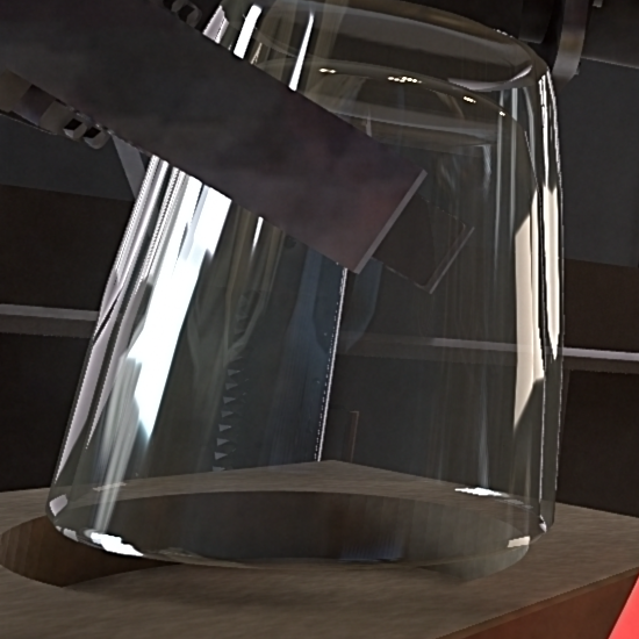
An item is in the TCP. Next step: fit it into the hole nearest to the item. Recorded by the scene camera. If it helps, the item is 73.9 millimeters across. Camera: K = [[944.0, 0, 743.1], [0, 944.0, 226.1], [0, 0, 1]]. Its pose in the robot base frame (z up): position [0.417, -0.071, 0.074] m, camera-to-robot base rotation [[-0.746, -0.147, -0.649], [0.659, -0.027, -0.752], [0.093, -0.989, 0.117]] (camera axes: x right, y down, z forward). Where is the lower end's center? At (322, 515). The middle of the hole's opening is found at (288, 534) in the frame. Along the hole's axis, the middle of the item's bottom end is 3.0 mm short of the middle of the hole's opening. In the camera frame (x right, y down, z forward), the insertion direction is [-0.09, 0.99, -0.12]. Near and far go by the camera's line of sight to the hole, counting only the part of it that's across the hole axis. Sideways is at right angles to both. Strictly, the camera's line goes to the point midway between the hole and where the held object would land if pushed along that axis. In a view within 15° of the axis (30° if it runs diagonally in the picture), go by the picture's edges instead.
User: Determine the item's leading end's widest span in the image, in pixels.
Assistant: 507 px
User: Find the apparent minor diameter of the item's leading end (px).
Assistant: 93 px
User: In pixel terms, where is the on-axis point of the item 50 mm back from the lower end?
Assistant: (368, 212)
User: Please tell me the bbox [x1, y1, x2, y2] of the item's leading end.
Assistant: [45, 478, 552, 572]
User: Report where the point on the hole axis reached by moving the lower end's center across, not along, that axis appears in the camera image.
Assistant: (291, 515)
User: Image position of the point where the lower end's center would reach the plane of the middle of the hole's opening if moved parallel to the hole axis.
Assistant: (320, 534)
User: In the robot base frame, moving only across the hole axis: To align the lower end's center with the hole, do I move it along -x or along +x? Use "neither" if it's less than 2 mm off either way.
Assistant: +x
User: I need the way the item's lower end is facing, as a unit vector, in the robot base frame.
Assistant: [0.01, 0.01, -1.00]
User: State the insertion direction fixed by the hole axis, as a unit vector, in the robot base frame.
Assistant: [0.00, 0.00, -1.00]
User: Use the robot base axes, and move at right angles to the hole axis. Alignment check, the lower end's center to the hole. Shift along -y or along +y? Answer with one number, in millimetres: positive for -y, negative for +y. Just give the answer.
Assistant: 1.0
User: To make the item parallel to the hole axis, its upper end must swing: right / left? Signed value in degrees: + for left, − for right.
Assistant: 0.5
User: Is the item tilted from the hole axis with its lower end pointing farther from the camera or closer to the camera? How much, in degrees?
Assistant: closer, 0.8°
